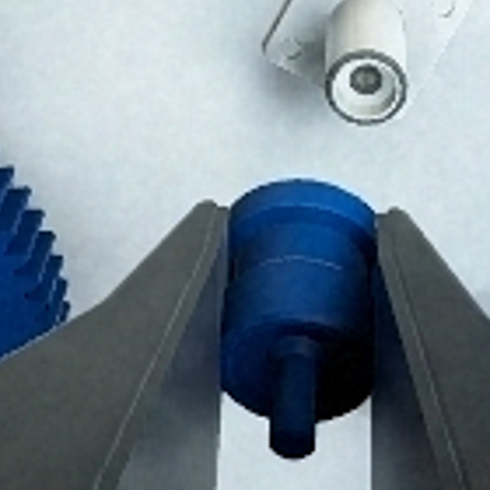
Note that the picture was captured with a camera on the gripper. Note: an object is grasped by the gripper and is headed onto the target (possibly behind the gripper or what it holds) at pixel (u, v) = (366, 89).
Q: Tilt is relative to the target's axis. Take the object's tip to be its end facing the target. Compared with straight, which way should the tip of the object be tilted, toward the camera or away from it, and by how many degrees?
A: Away from the camera, 15°
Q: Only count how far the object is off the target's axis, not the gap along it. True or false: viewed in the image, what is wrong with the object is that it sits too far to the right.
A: False
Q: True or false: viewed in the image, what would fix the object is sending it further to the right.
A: True
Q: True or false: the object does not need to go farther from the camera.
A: True
